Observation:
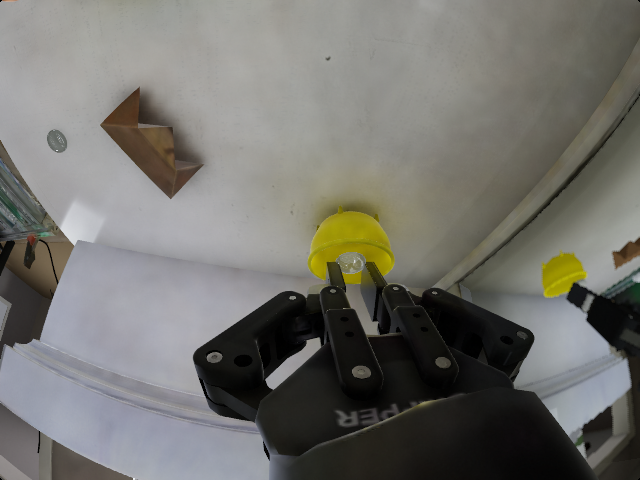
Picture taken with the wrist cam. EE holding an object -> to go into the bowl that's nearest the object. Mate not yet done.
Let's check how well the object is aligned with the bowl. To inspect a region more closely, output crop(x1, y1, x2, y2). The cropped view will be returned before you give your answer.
crop(260, 160, 430, 330)
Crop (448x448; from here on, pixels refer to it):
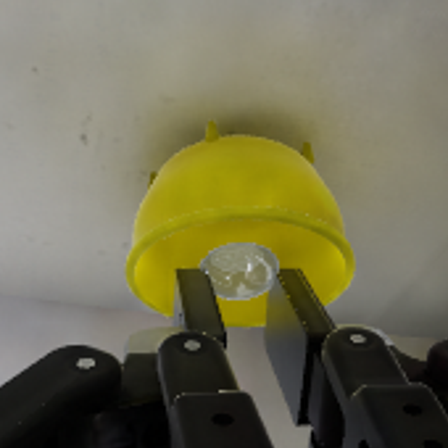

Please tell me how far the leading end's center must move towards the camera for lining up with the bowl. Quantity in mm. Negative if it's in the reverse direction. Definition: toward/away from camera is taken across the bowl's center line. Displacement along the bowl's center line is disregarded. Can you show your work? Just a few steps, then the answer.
Leading end at [238, 257], bowl at [240, 279]
Gap along the axis ≈ 2.9 mm
Pushed straight in, it lands at [238, 247]
Its miss has a component of 32.2 px towards the camera
Scale that way ≈ 2.04 px/mm
Offset = 32.2 / 2.04 = 15.8 mm
So: -15.8

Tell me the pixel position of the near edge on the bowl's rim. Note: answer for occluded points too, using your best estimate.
[238, 220]

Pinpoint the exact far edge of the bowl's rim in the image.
[241, 325]

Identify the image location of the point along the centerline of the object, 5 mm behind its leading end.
[240, 276]

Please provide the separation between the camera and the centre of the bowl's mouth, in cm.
18.6 cm

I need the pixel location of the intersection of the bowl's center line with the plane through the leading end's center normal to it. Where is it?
[240, 289]

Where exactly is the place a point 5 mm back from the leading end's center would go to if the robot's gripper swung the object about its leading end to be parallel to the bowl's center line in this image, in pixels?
[238, 276]
